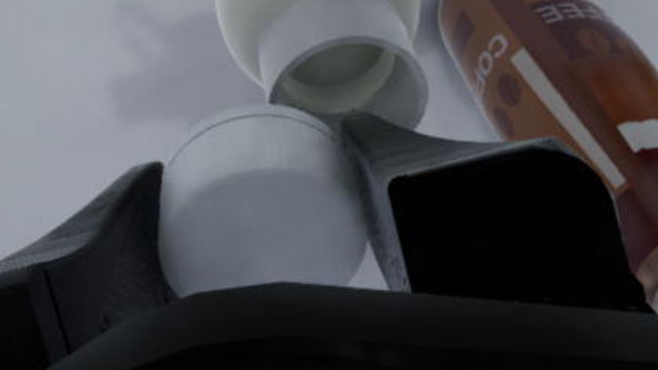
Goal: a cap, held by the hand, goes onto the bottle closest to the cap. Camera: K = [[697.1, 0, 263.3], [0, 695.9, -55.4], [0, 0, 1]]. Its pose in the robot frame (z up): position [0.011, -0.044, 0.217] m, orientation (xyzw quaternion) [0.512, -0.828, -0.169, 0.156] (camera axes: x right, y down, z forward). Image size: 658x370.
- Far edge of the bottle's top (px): (358, 163)
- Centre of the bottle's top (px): (348, 103)
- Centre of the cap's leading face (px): (257, 185)
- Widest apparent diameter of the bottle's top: 163 px
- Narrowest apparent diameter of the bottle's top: 126 px
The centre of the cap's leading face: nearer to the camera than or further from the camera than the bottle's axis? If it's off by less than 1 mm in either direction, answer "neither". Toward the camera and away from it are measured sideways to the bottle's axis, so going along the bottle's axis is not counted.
Further
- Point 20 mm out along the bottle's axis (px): (370, 175)
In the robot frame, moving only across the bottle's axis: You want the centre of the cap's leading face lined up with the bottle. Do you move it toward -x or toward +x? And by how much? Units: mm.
+x, 4.3 mm
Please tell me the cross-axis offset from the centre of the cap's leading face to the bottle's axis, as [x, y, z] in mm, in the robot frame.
[4.3, -23.5, 0.0]
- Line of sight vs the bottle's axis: 40.7°
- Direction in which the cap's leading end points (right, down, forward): [-0.07, -0.35, 0.93]
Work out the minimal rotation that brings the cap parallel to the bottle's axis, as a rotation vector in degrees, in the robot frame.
[-2, -5, 0]
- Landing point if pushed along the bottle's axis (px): (255, 161)
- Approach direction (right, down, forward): [-0.09, -0.44, 0.89]
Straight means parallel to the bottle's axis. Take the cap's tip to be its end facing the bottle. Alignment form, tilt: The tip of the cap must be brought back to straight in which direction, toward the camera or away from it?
The tip must be brought back 5.6° toward the camera.
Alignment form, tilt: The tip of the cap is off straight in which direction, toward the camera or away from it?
The tip is off straight by 5.6° away from the camera.
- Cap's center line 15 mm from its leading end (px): (263, 240)
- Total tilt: 5.6°
